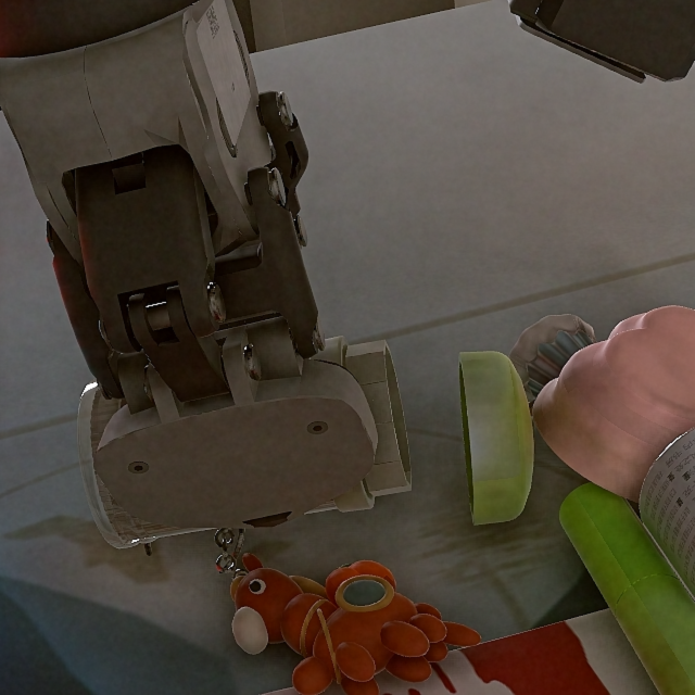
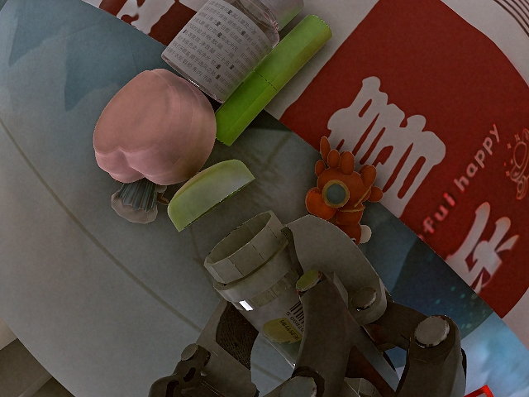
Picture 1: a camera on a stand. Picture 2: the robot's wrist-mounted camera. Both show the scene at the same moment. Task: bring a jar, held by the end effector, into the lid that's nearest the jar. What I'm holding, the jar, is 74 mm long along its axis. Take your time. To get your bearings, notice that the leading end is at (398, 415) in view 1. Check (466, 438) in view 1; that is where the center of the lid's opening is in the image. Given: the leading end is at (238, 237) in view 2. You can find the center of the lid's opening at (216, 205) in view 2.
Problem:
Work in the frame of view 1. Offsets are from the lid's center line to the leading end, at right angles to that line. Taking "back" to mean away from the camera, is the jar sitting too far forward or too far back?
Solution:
too far forward

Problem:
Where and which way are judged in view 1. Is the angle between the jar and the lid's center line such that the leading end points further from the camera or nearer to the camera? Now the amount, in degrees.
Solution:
Nearer, 4°

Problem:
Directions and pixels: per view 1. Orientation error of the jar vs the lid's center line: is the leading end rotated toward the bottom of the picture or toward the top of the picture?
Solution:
Up

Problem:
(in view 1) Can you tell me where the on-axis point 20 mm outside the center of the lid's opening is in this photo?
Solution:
(386, 444)

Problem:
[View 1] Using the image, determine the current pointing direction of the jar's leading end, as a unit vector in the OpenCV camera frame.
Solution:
[0.98, -0.17, -0.11]

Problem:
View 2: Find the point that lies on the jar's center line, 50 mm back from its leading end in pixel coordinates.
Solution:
(301, 315)

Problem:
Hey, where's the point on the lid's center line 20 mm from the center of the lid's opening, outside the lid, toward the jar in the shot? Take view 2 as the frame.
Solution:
(241, 240)

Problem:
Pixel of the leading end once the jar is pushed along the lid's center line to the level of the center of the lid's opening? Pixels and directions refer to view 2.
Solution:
(215, 205)

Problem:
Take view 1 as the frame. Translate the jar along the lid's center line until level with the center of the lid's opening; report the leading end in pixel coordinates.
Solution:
(465, 409)

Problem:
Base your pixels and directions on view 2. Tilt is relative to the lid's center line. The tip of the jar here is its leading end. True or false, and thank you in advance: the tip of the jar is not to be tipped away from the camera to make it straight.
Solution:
False

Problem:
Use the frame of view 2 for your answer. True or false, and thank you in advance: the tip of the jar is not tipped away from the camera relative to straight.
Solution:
True

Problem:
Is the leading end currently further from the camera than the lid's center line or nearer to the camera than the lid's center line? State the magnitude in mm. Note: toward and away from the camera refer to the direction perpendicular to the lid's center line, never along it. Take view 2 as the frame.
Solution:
Nearer, 12.1 mm

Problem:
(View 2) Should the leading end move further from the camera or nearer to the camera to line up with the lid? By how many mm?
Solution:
Further, 12.1 mm

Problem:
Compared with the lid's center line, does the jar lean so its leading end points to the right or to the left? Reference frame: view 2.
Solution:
Left

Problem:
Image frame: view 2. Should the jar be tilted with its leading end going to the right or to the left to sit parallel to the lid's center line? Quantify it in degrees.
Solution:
Right, 2°
